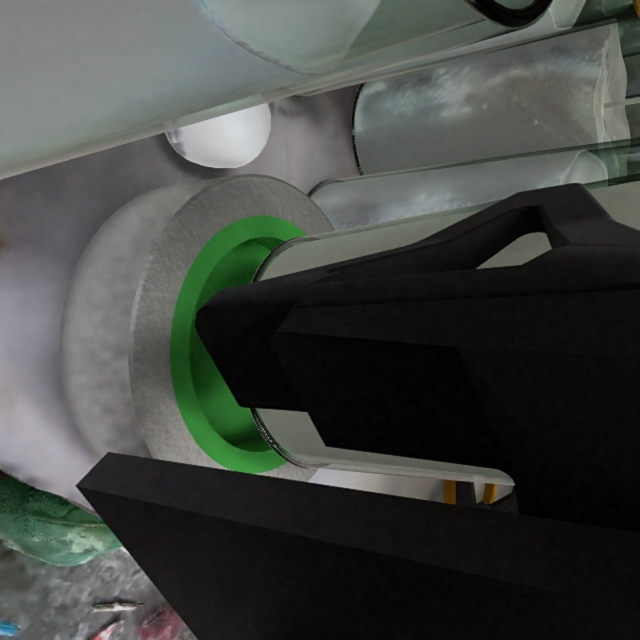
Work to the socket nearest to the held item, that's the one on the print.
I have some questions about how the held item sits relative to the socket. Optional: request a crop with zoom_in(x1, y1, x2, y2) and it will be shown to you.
zoom_in(60, 150, 420, 510)
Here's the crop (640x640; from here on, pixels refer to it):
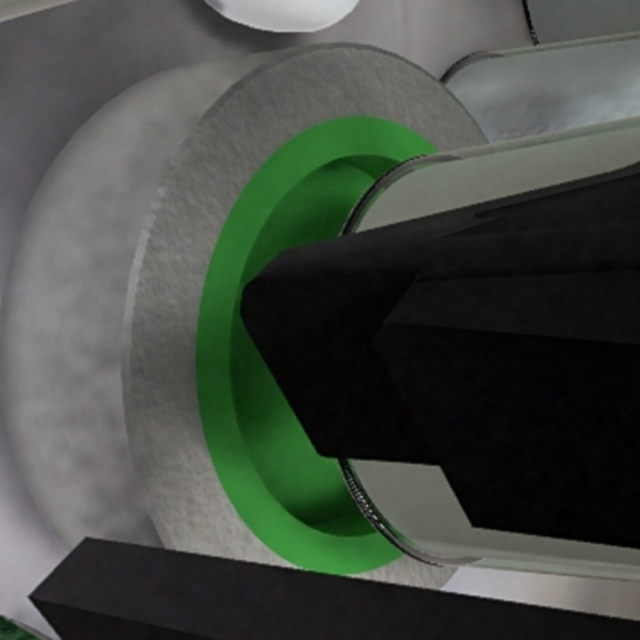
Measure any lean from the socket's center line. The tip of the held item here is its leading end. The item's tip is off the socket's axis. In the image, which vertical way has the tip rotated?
Down
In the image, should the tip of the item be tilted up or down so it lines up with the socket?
up
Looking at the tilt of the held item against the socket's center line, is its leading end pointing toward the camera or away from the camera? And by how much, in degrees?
0 deg
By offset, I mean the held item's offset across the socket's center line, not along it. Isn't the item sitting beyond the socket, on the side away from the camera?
No
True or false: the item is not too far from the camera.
True
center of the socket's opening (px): (374, 345)
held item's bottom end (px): (457, 357)
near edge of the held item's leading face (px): (314, 348)
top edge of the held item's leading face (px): (454, 157)
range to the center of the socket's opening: 20.8 cm
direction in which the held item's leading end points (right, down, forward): [-0.81, 0.07, 0.58]
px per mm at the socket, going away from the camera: 3.5
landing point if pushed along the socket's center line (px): (358, 350)
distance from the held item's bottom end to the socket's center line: 5 mm
